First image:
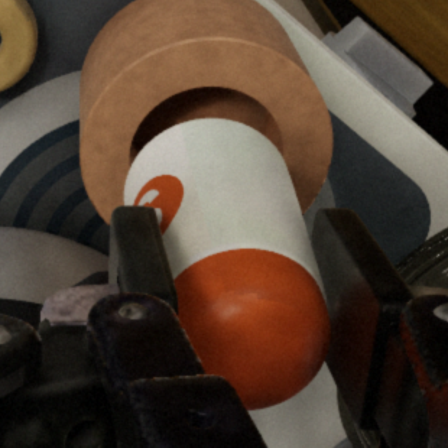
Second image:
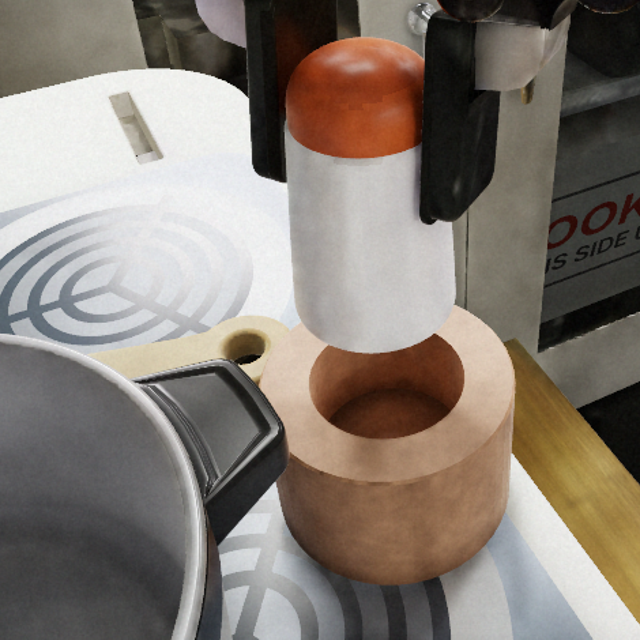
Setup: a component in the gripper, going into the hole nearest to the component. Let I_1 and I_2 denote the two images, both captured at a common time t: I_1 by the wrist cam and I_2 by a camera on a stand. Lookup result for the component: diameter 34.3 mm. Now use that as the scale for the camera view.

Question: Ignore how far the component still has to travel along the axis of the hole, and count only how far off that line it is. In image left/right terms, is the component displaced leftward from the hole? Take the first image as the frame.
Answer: Yes
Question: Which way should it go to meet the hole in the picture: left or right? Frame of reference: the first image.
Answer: Right
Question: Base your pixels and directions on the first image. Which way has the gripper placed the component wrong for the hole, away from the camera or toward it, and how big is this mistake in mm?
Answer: Toward the camera, 3.6 mm.
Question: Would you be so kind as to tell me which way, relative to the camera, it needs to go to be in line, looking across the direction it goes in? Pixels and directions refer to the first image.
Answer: Away from the camera
